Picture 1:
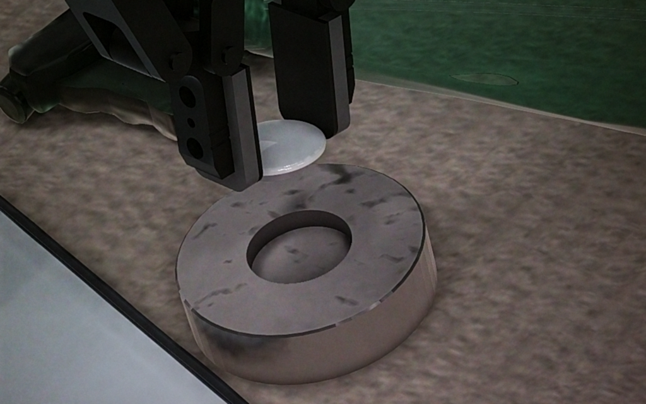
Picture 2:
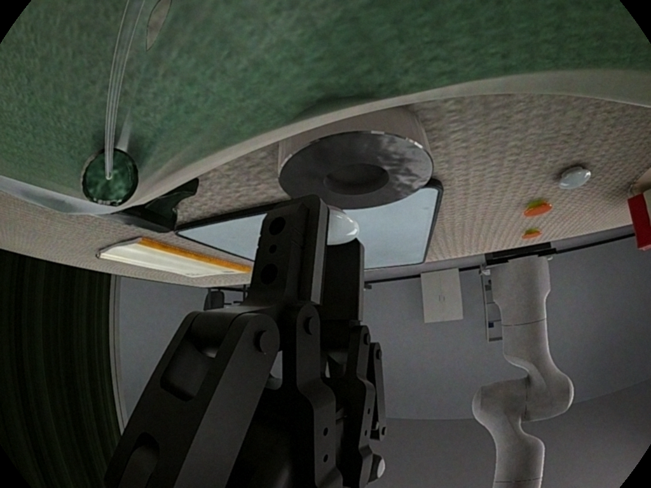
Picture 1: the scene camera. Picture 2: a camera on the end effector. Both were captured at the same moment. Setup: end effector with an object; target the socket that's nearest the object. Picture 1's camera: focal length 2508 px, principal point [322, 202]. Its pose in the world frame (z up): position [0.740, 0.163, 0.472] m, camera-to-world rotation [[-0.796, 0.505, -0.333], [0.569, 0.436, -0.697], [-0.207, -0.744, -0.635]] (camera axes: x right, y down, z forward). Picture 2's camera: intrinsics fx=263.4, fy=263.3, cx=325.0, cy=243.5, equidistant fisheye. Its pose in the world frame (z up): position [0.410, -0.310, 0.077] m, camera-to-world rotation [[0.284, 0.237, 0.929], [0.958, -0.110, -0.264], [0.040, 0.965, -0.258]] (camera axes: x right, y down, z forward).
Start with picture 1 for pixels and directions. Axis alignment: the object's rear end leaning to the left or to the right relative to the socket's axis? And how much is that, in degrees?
7° right
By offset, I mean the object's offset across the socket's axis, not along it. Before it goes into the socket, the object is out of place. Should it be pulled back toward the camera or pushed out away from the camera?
Pulled back
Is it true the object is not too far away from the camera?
No
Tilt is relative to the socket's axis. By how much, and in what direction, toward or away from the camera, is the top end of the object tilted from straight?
10° away from the camera
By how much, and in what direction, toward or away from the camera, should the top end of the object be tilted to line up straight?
10° toward the camera
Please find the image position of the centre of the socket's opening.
[299, 246]
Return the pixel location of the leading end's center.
[276, 164]
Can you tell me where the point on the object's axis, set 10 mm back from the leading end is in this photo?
[271, 133]
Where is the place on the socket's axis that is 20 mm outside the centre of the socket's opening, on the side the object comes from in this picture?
[283, 192]
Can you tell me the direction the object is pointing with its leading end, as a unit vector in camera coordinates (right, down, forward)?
[0.12, 0.86, 0.49]
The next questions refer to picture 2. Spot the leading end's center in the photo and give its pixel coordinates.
[325, 216]
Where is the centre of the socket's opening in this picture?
[356, 180]
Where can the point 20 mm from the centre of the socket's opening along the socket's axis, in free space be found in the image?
[360, 221]
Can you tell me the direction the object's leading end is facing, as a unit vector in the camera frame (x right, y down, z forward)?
[0.12, -0.91, 0.39]
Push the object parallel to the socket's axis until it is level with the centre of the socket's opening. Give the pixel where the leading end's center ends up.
[323, 179]
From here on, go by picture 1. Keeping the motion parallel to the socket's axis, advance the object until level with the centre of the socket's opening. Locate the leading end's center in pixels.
[289, 212]
